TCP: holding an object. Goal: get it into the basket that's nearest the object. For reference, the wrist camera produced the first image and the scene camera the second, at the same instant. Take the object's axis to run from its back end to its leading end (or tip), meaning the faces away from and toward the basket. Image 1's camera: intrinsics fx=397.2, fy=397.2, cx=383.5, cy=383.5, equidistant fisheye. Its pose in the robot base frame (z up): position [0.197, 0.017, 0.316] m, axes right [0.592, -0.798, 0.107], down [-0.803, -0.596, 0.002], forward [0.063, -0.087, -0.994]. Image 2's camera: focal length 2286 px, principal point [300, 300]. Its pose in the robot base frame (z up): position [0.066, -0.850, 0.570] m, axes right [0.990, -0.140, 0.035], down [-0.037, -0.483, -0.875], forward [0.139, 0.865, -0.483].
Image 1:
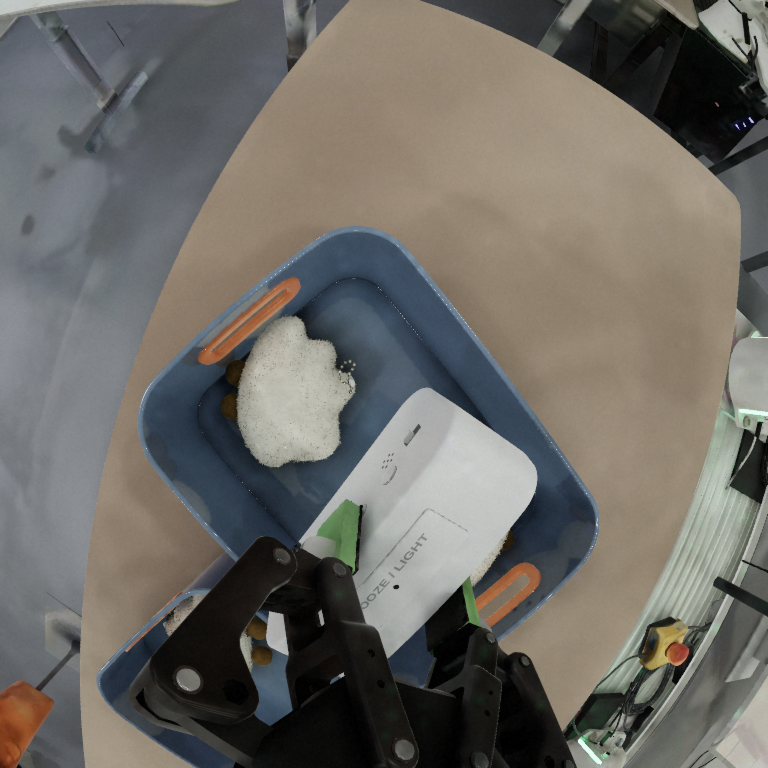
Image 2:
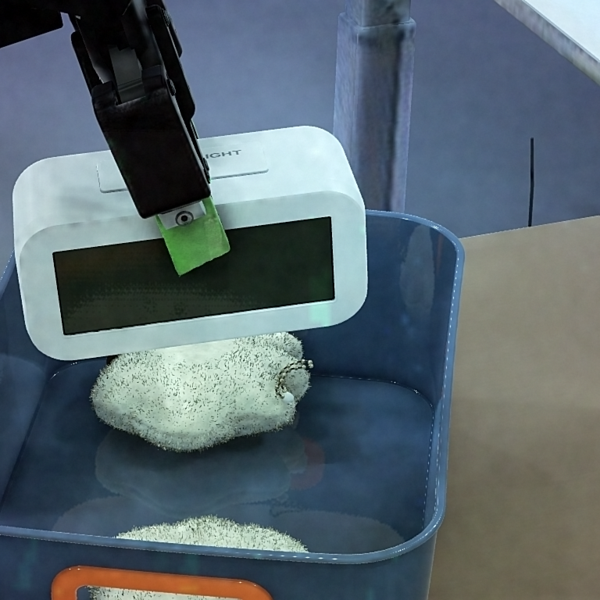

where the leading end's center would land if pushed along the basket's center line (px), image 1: [372, 496]
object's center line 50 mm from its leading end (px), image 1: [391, 558]
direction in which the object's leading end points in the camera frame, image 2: [0.05, 0.80, 0.60]

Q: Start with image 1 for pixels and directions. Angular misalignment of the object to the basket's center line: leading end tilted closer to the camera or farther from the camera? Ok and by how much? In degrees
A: closer, 9°

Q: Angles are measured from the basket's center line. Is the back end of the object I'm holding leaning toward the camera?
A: No.
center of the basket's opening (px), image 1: [386, 491]
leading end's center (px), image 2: [195, 312]
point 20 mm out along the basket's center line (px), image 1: [390, 501]
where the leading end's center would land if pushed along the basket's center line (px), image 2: [195, 354]
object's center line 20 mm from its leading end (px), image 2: [192, 272]
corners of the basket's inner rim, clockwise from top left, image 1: [122, 415], [365, 208], [609, 530], [402, 699]
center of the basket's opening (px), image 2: [213, 359]
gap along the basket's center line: 20.3 mm
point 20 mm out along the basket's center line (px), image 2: [214, 317]
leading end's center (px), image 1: [375, 507]

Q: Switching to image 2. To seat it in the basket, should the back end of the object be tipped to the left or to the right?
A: right
